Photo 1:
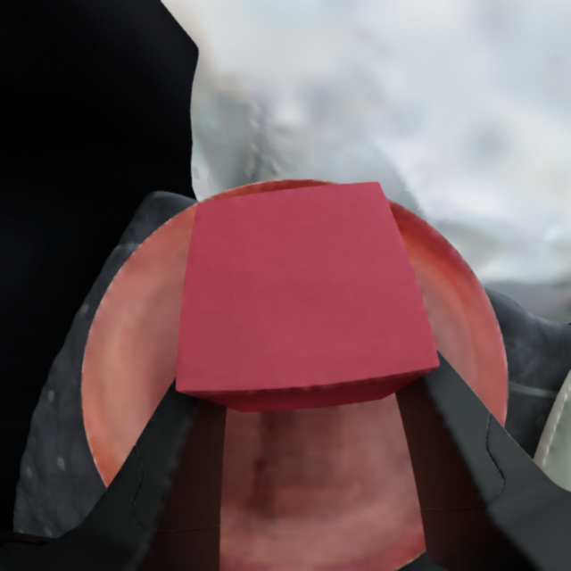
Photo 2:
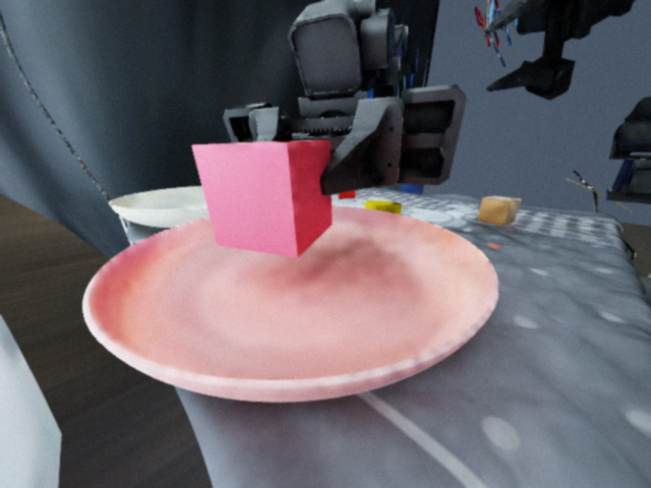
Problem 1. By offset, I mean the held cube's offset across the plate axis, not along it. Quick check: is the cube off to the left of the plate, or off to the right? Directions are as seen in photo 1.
It's off to the right.
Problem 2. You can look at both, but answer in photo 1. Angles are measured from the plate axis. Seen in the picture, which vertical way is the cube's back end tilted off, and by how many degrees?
Up, 4°
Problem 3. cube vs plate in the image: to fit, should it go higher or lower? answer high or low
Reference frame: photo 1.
low
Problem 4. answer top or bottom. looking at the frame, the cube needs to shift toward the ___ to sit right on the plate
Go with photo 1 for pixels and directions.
bottom
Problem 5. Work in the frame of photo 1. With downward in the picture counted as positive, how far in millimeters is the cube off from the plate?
-10.0 mm
